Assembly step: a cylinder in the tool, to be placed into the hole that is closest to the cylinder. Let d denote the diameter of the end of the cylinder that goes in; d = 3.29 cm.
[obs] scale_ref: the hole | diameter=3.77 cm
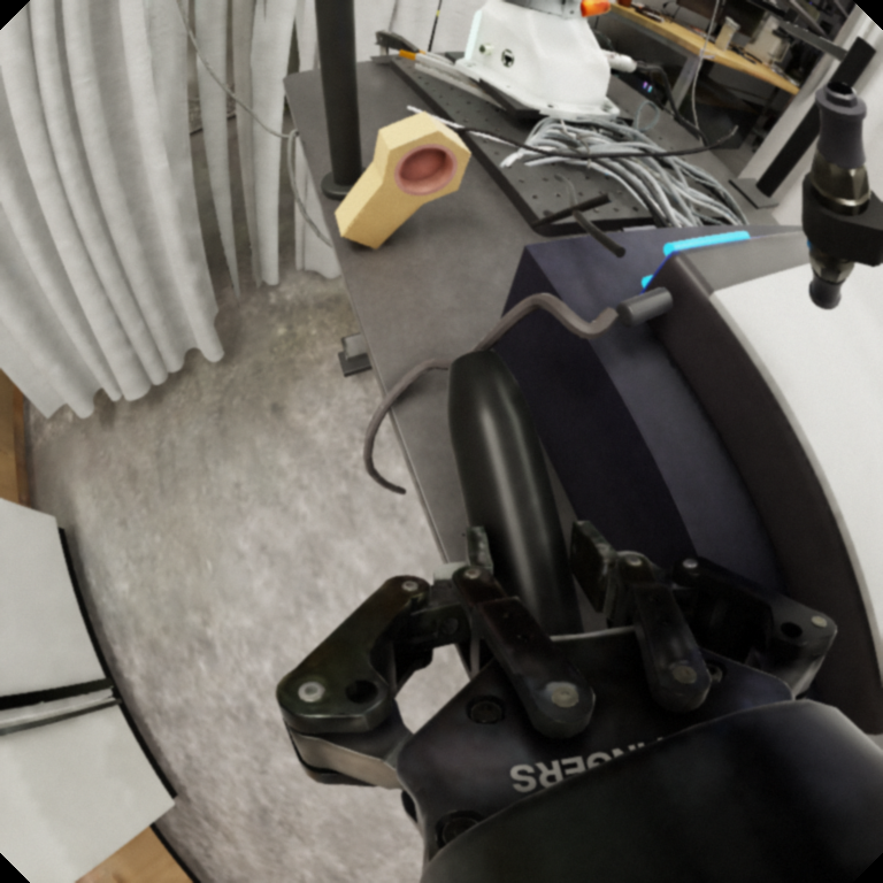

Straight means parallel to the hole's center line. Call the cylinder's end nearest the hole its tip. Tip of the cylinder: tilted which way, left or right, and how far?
6.8° to the right
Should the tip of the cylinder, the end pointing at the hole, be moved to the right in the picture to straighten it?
No
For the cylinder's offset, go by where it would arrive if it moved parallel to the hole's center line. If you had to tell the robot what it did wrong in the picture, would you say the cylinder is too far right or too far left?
I'd say it's too far left.
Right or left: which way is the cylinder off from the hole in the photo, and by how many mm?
Left, 21 mm
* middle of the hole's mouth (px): [426, 170]
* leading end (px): [474, 361]
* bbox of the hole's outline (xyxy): [398, 148, 452, 192]
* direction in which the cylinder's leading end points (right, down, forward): [-0.20, -0.94, 0.27]
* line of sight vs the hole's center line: 37.9°
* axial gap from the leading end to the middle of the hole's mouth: 148 mm
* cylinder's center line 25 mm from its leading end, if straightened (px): [492, 406]
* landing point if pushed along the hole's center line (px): [396, 182]
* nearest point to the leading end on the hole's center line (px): [515, 345]
